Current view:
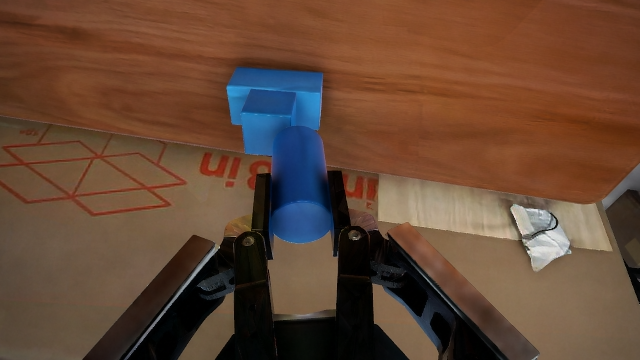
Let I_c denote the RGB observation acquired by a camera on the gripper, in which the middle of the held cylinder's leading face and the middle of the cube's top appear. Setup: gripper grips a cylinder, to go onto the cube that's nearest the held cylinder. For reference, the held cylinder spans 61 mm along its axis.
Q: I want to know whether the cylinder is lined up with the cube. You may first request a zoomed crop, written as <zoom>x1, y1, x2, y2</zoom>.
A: <zoom>210, 50, 400, 240</zoom>
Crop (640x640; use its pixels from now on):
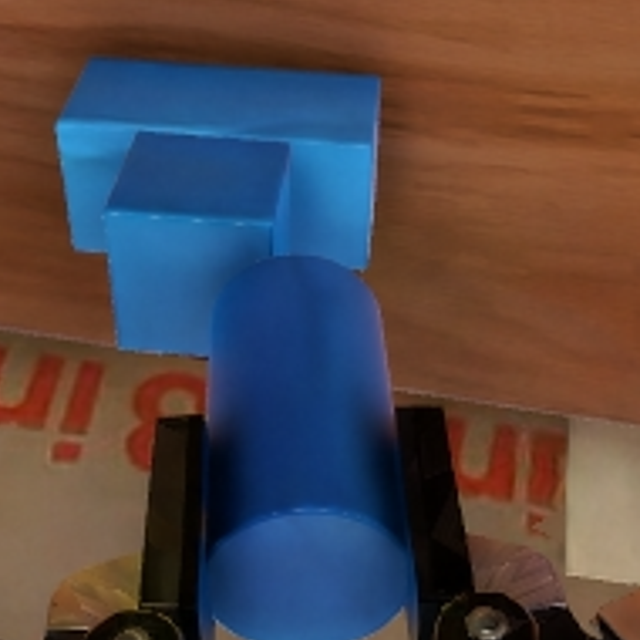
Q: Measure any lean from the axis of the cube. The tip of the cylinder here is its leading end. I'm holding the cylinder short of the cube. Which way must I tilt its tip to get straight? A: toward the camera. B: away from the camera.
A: A
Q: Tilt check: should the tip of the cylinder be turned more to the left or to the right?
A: right
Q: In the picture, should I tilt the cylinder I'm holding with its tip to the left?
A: No
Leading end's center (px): x=296, y=324
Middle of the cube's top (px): x=190, y=290
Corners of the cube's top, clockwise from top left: x=100, y=209, x=273, y=223, x=273, y=364, x=116, y=351
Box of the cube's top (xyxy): [100, 209, 273, 364]
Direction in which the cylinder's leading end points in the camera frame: [-0.07, -0.66, 0.75]
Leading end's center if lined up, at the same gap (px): x=187, y=304
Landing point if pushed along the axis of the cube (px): x=298, y=311
